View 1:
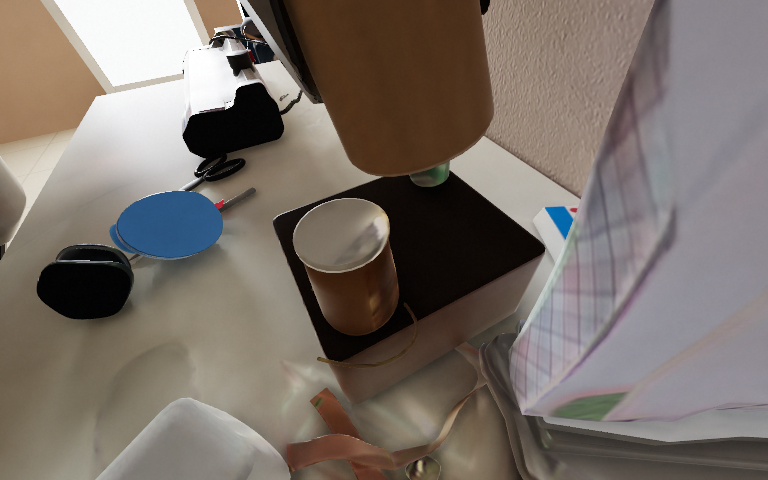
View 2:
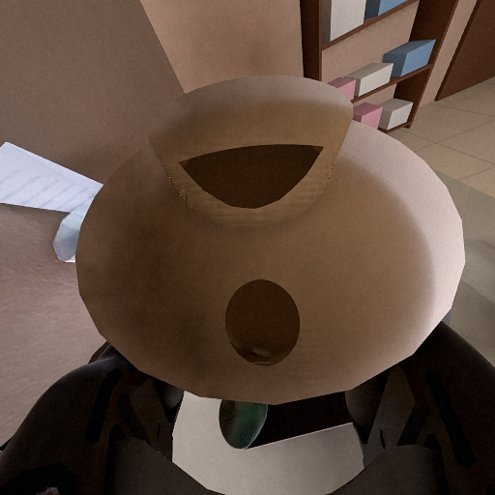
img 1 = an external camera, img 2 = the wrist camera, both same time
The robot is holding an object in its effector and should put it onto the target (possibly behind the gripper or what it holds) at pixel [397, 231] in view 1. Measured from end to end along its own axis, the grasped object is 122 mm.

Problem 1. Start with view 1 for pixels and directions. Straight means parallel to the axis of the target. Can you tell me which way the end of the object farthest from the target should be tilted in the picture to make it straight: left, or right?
Right
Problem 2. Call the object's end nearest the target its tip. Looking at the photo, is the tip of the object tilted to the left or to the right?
To the right.
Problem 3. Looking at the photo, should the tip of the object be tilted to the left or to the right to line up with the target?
To the left.
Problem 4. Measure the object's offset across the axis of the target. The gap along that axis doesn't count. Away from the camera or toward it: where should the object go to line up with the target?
Away from it
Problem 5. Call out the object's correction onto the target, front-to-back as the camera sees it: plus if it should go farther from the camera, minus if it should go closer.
+13 mm
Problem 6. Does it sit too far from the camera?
No.
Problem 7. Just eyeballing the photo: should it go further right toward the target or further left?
It should go further left.
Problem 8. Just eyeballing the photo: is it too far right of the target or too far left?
It's too far right.
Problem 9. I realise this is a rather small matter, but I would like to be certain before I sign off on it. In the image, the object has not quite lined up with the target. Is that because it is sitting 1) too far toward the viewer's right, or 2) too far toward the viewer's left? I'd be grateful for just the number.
1
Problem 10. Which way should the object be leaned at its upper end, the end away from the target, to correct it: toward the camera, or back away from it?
Toward the camera
